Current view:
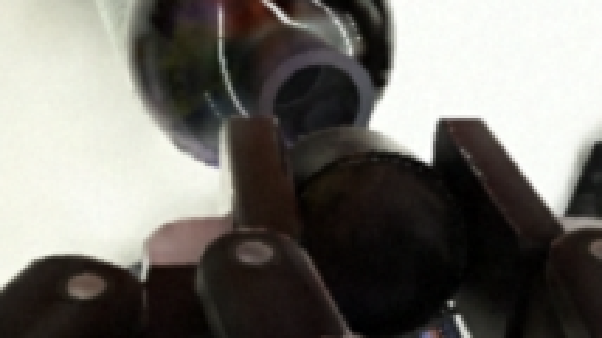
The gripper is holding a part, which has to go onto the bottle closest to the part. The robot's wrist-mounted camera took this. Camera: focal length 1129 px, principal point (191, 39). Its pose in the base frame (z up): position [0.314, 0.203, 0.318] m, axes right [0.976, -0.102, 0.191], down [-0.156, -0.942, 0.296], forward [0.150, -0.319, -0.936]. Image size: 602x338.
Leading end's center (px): (345, 212)
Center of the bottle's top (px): (316, 106)
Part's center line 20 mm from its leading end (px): (374, 249)
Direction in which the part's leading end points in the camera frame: [-0.06, -0.09, 0.99]
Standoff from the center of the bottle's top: 38 mm
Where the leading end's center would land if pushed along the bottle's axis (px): (278, 120)
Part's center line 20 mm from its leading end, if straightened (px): (392, 278)
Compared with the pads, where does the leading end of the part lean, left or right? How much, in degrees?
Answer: 0 degrees
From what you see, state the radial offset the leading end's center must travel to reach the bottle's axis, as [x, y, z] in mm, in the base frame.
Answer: [7.3, 1.4, 0.0]
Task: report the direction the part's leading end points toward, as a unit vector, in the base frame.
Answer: [0.10, -0.22, -0.97]
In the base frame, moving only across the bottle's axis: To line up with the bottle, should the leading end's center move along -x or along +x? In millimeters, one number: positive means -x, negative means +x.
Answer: -7
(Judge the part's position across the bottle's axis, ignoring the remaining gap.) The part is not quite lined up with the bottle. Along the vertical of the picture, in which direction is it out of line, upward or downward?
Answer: Downward
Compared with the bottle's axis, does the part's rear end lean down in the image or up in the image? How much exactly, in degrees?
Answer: Up, 12 degrees
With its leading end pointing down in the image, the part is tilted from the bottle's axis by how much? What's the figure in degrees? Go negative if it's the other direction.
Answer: 12
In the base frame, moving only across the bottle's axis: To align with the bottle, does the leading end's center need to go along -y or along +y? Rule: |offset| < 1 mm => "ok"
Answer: +y
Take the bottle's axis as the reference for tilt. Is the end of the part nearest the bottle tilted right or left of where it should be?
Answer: right
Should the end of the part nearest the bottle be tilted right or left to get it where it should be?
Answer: left
